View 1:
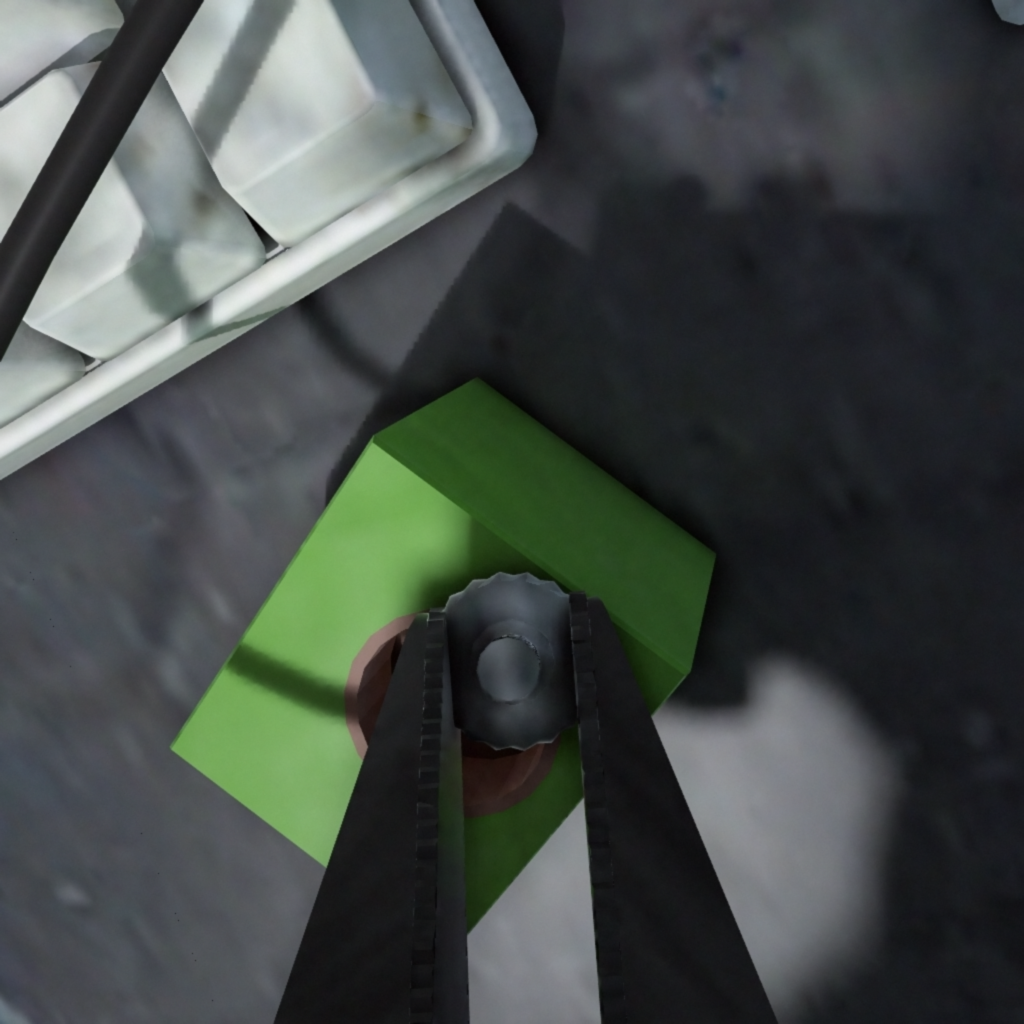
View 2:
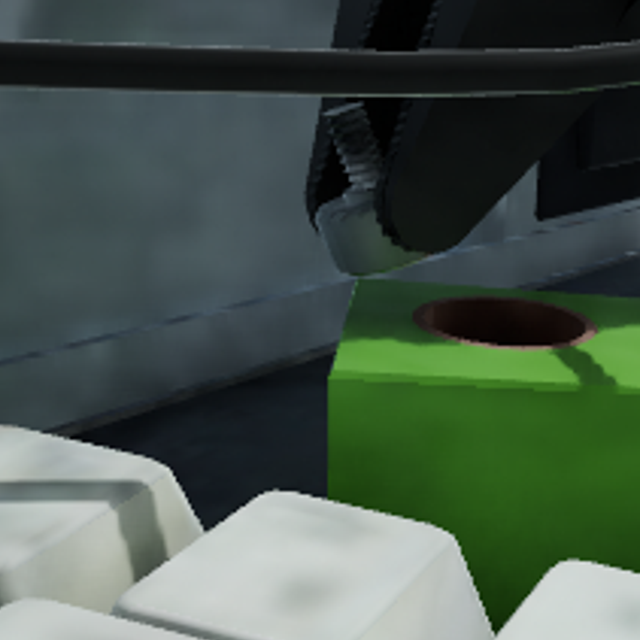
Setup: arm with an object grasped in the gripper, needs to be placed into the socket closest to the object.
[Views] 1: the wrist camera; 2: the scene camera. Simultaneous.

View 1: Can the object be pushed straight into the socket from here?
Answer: No. Tilt the object's rear end 11° left and 19° down in the image, pivoting on its leading end. Move the object 6.0 mm left and 7.3 mm down in the image. Then slide it straight in.
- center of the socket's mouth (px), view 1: (450, 715)
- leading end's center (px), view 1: (514, 656)
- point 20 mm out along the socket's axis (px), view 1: (353, 862)
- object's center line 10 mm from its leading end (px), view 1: (509, 666)
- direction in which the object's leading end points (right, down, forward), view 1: [0.03, 0.07, 1.00]
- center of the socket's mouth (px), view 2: (506, 321)
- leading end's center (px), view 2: (399, 253)
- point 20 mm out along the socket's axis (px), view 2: (519, 95)
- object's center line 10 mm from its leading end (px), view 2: (355, 141)
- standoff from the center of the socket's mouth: 5.3 mm
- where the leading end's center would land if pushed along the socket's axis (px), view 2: (398, 311)
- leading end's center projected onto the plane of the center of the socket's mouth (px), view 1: (531, 628)
